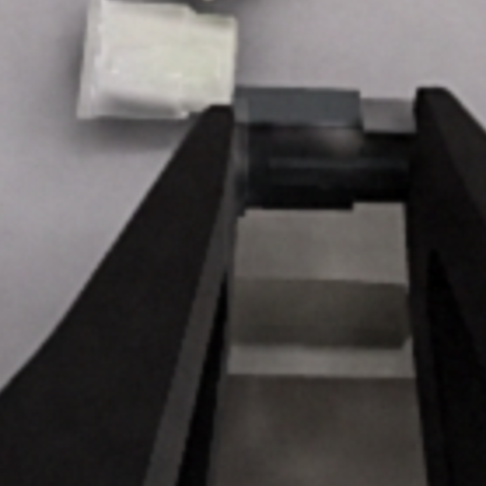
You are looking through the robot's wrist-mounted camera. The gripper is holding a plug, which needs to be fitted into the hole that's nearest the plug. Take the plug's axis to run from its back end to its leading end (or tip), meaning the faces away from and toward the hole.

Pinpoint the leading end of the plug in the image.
[320, 195]
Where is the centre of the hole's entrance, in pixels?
[313, 311]
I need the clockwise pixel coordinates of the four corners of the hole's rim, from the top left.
[219, 276], [406, 281], [416, 350], [209, 345]
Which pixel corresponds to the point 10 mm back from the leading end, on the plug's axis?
[327, 122]
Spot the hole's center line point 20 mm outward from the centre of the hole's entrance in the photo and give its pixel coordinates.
[323, 164]
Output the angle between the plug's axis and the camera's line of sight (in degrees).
45°
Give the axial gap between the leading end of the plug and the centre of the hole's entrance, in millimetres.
15.7 mm
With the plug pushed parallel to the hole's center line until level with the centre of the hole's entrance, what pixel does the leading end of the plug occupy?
[312, 308]
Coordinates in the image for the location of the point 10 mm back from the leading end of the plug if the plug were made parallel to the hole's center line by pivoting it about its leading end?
[325, 115]
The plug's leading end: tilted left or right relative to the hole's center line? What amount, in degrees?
left, 1°
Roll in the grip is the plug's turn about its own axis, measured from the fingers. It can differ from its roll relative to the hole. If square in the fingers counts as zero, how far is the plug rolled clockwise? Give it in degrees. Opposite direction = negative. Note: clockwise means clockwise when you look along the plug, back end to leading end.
0
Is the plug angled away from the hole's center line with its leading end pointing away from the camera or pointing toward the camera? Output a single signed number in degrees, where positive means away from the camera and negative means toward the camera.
+7
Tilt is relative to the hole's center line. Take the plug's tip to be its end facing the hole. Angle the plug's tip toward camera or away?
toward
